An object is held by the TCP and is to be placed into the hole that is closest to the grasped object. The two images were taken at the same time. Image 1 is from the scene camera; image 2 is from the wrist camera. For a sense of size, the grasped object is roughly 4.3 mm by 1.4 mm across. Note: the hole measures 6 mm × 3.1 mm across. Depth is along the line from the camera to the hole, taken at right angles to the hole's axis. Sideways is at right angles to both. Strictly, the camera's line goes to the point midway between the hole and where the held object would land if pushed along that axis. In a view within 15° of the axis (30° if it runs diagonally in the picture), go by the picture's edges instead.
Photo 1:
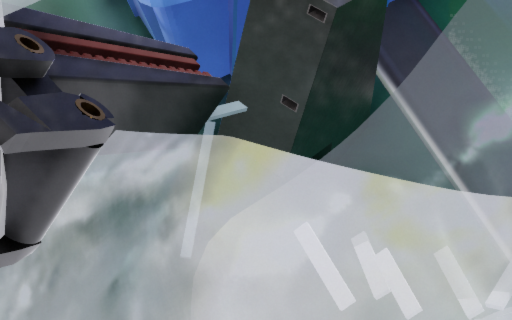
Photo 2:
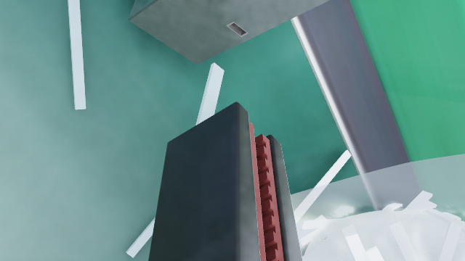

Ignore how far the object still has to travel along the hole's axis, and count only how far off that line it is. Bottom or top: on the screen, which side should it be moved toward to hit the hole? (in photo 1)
bottom

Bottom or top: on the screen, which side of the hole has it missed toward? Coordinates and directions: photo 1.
top

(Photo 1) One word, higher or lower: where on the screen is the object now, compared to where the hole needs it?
higher

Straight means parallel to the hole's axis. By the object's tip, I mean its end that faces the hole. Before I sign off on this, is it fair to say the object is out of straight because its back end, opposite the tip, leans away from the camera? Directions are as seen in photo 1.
No

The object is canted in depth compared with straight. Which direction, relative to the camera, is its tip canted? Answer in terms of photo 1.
Away from the camera

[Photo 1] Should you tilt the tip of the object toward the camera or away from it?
toward

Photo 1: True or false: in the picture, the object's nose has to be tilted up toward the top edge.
True

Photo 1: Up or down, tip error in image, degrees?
Down 10°

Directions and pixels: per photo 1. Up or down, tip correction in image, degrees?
Up 10°
